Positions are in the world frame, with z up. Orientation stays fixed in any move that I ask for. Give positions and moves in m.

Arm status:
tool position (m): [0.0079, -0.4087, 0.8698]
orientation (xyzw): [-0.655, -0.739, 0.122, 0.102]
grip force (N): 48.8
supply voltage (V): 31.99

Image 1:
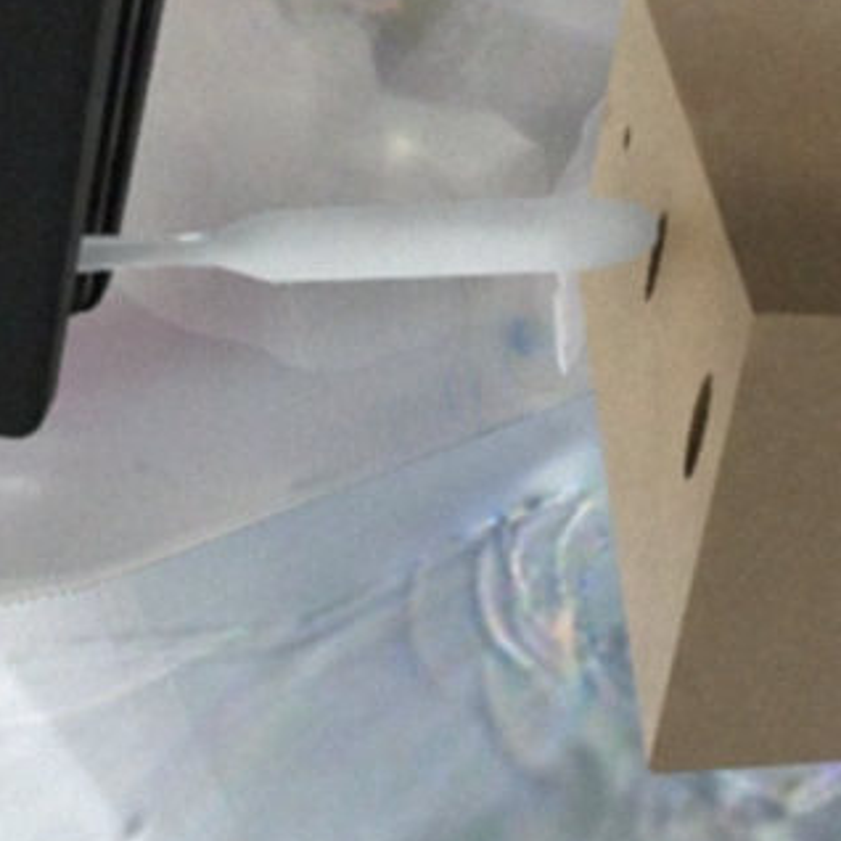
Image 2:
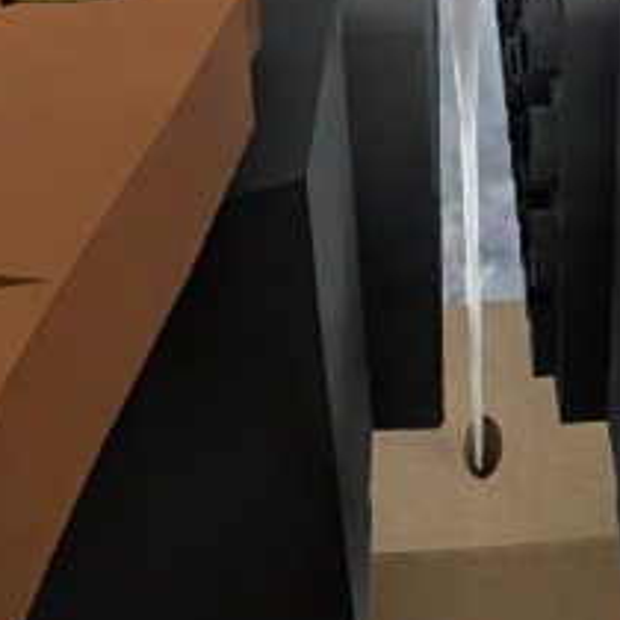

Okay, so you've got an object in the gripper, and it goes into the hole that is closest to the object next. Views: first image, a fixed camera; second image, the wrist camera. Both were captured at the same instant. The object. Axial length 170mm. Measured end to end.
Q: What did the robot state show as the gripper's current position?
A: [0.0079, -0.4087, 0.8698]
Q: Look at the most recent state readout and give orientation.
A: [-0.655, -0.739, 0.122, 0.102]
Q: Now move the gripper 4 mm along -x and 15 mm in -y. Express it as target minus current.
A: [-0.0040, -0.0150, 0.0000]
